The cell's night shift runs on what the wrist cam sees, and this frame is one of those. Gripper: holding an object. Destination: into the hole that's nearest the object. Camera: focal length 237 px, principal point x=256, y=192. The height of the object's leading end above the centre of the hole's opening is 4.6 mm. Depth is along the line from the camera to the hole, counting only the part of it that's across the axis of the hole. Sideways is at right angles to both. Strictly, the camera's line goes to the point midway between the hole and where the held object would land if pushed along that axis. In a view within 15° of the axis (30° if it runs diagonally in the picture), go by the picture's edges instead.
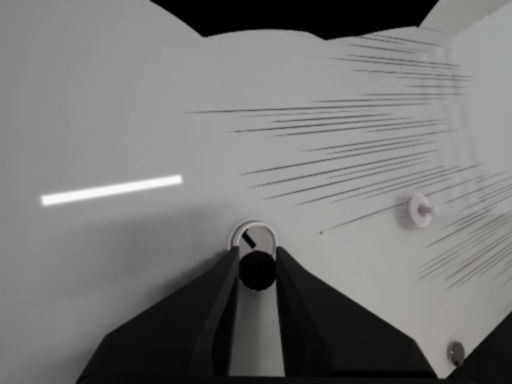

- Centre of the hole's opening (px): x=258, y=245
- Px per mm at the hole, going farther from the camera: 1.7
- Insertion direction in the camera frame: [-0.43, 0.12, 0.90]
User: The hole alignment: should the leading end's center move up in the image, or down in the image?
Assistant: Up
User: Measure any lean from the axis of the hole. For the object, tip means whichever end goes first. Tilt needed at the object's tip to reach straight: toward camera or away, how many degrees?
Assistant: Toward, 25°
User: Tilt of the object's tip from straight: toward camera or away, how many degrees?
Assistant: Away, 25°
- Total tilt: 26°
